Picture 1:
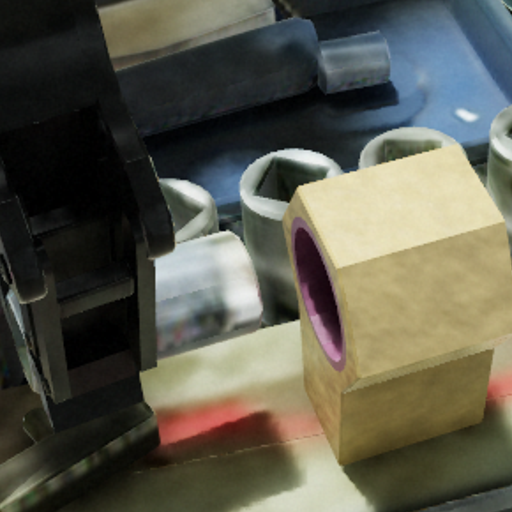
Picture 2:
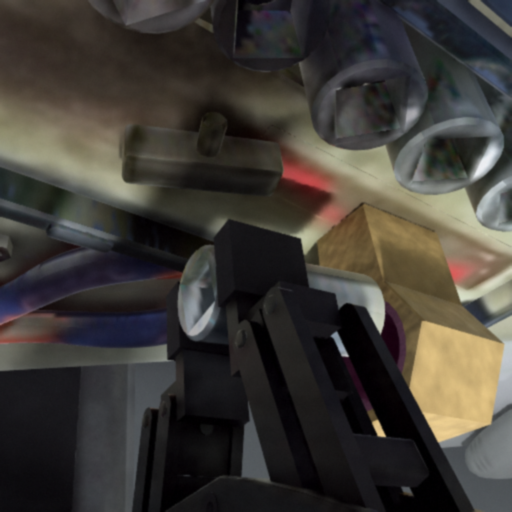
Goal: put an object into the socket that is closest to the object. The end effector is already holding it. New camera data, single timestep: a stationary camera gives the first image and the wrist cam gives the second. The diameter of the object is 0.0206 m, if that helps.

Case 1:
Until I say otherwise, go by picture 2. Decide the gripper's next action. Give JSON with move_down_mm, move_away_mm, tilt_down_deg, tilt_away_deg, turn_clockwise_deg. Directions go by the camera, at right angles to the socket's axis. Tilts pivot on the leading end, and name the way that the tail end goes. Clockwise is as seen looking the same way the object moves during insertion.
{"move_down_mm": 9.1, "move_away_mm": 7.7, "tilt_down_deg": -5, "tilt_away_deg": -1, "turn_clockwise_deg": 0}
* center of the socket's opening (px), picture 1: (317, 294)
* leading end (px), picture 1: (244, 280)
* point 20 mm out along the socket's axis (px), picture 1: (218, 322)
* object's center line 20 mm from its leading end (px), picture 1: (147, 307)
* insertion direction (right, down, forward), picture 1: [0.94, -0.27, 0.21]
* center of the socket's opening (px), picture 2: (362, 353)
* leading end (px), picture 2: (358, 315)
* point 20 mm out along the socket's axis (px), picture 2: (304, 339)
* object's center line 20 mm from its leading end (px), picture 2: (292, 306)
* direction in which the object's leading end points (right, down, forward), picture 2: [0.85, 0.16, 0.51]
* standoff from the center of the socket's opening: 11.3 mm
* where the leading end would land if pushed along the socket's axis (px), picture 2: (390, 324)
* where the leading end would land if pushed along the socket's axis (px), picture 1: (298, 265)
